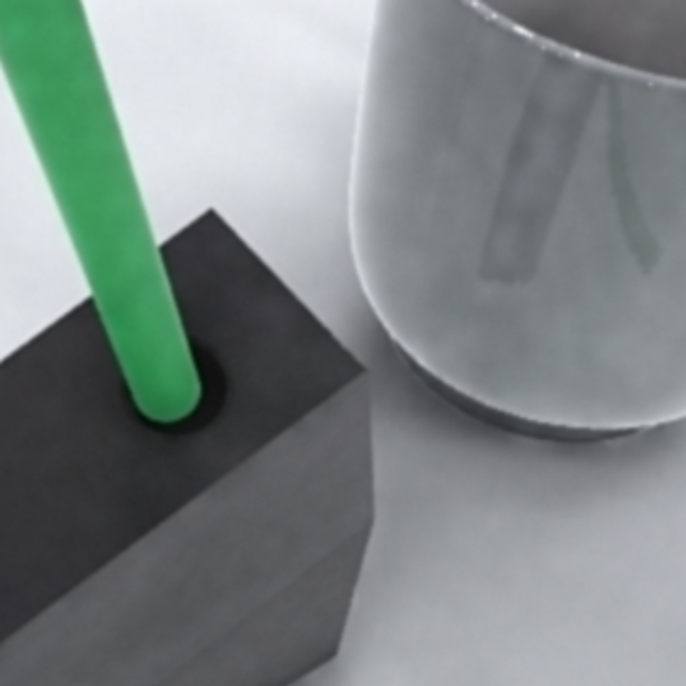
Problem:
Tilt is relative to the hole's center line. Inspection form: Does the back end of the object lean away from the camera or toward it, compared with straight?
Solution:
The back end leans 3.5° away from the camera.
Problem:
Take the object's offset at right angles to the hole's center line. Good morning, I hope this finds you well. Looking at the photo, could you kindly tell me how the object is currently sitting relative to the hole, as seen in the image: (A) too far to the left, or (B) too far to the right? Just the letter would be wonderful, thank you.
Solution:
A
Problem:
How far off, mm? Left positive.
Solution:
1.2 mm
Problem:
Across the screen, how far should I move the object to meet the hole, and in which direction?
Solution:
1.2 mm to the right
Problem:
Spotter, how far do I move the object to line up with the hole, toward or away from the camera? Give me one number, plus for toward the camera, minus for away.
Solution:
-1.3 mm
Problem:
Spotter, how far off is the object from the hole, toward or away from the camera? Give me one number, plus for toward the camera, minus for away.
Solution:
+1.3 mm
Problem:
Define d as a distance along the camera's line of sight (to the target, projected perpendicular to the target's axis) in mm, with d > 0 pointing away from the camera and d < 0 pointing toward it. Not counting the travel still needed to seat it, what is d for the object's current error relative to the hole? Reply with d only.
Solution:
-1.3
